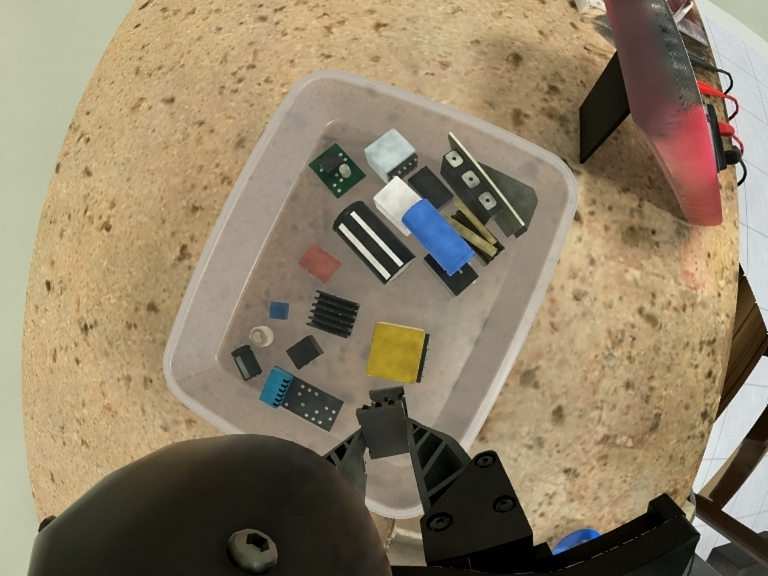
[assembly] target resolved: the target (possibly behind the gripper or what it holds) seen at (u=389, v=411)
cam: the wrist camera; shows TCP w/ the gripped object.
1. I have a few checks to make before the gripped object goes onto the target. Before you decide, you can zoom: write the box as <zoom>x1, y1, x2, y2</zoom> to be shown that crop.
<zoom>310, 340, 470, 500</zoom>
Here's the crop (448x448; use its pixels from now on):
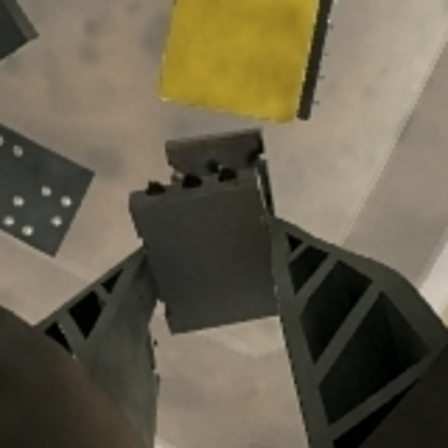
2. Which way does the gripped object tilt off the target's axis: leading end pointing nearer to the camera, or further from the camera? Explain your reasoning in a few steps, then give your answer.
Leading end at (212, 245)
10 mm back along its center line: (212, 283)
If it were straight, that would be at (206, 267)
The difference has a component of 15.4 px further from the camera
At about 6.22 px/mm, that's 15.4 / 6.22 = 2.5 mm
Its back end leans asin(2.5 / 10) = 14° that way, so its leading end points nearer to the camera
So: Nearer
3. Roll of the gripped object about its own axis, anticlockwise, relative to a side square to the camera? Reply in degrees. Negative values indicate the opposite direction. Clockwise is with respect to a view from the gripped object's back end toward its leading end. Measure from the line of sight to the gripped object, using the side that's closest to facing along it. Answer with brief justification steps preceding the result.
Across its leading end, its midline runs from (151, 257) to (273, 233)
Square to the camera, that would run from (149, 246) to (275, 244)
So it's rolled about 13° anticlockwise
So: 13
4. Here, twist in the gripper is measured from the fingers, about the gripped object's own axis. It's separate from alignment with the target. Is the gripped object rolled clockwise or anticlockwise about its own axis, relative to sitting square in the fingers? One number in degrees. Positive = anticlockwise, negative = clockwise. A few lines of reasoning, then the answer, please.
Across its leading end, its midline runs from (151, 257) to (273, 233)
Square in the fingers, that would run from (152, 258) to (273, 231)
So it's rolled about 2° clockwise
So: -2
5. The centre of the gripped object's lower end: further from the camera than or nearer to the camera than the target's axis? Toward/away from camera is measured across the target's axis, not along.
Nearer
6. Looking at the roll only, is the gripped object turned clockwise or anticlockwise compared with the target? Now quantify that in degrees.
Anticlockwise, 4°
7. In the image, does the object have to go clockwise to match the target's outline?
Yes.
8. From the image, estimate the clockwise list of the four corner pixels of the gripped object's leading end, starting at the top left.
(130, 191), (256, 165), (289, 295), (171, 317)
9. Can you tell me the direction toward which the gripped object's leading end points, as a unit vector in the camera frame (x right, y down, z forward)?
[0.00, -0.21, 0.98]
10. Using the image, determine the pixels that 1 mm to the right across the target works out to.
5.0
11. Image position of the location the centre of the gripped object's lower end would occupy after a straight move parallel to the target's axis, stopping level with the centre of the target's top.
(230, 175)
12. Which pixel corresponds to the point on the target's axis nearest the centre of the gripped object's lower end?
(202, 275)
